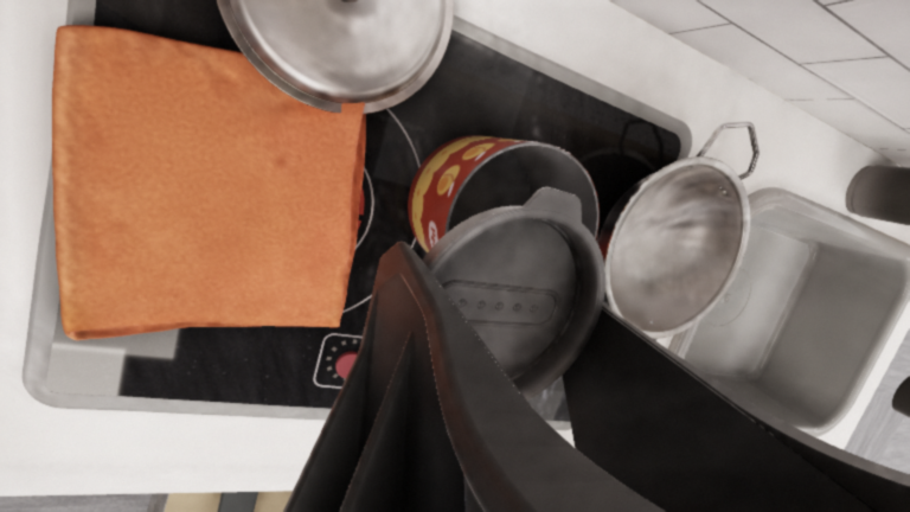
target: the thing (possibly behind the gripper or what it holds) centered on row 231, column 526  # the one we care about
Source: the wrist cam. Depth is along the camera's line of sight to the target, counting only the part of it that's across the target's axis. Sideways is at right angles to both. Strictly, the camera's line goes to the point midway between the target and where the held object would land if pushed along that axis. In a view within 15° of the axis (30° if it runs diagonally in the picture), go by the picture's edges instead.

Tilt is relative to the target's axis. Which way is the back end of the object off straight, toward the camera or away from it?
Away from the camera, by 7°.
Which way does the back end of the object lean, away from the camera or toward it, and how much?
Away from the camera, 7 degrees.
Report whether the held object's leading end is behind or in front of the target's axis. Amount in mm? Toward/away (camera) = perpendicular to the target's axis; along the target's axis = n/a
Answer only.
14 mm in front
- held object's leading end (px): (497, 303)
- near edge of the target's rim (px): (464, 185)
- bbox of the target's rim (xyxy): [448, 146, 596, 308]
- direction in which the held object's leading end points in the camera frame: [-0.42, -0.37, 0.83]
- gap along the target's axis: 31 mm
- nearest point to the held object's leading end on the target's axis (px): (575, 255)
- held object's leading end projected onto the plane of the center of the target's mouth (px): (460, 270)
